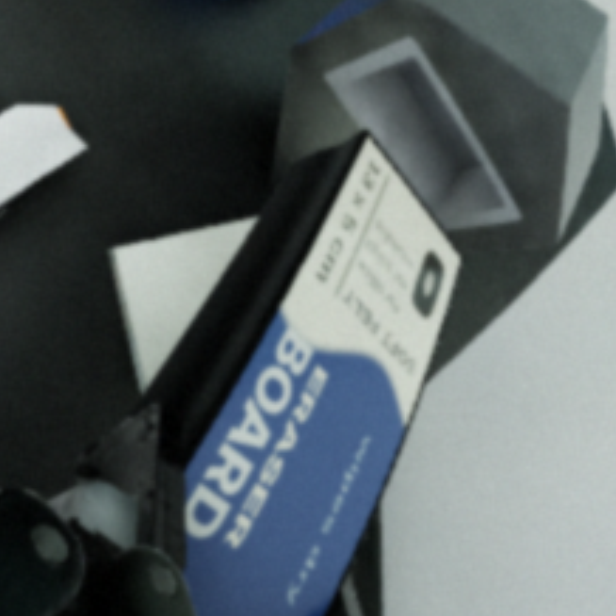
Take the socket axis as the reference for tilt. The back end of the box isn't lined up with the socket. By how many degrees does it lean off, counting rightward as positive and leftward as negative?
+10.2°
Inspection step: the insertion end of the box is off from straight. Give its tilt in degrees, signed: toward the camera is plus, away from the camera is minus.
-9.9°
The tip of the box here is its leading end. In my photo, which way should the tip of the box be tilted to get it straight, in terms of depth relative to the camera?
Toward the camera
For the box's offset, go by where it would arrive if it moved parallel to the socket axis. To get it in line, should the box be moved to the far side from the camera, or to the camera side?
To the camera side, 6 mm.
